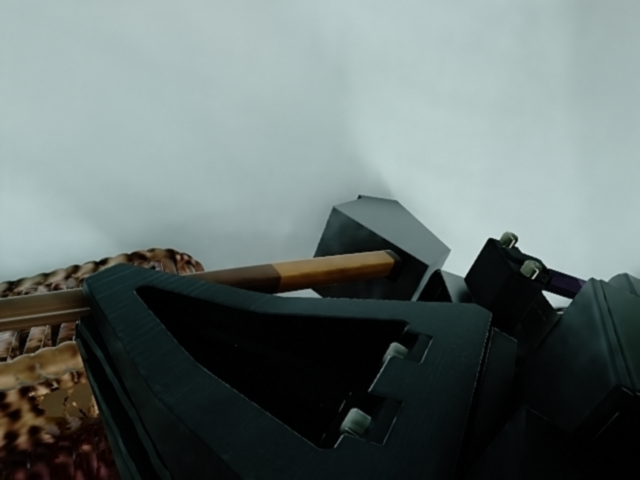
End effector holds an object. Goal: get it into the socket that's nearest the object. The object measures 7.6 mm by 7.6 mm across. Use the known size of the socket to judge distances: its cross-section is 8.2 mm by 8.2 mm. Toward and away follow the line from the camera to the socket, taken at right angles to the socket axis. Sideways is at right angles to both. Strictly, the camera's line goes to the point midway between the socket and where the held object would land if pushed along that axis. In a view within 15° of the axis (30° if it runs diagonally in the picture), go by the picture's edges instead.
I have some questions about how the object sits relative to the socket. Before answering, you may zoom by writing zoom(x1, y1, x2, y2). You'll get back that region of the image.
zoom(320, 210, 420, 310)
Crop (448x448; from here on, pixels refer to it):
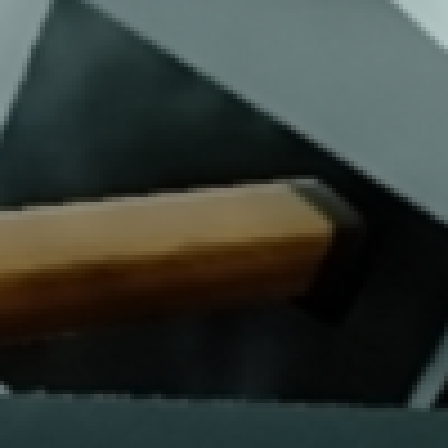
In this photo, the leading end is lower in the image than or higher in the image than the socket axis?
Higher
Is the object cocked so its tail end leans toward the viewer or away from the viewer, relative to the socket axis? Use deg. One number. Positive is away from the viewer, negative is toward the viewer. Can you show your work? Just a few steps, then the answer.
Leading end at (329, 234)
20 mm back along its center line: (165, 256)
If it were straight, that would be at (217, 298)
The difference has a component of 28.2 px away from the viewer
At about 11.05 px/mm, that's 28.2 / 11.05 = 2.6 mm
Its tail end leans asin(2.6 / 20) = 7° that way, so its leading end points toward the viewer
=> 7
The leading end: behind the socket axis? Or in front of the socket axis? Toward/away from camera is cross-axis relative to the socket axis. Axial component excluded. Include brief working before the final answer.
Leading end at (329, 234), socket at (317, 269)
Gap along the axis ≈ 1.4 mm
Pushed straight in, it lands at (336, 230)
Its miss has a component of 36.2 px toward the viewer
Scale that way ≈ 10.4 px/mm
Offset = 36.2 / 10.4 = 3.5 mm
=> In front
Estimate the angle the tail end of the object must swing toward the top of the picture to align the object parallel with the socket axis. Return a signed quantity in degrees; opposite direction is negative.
-14
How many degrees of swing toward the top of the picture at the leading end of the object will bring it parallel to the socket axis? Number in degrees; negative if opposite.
14
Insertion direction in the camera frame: [0.56, -0.20, 0.81]
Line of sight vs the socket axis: 30°
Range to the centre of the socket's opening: 17.4 cm
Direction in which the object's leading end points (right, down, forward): [0.74, -0.05, 0.67]
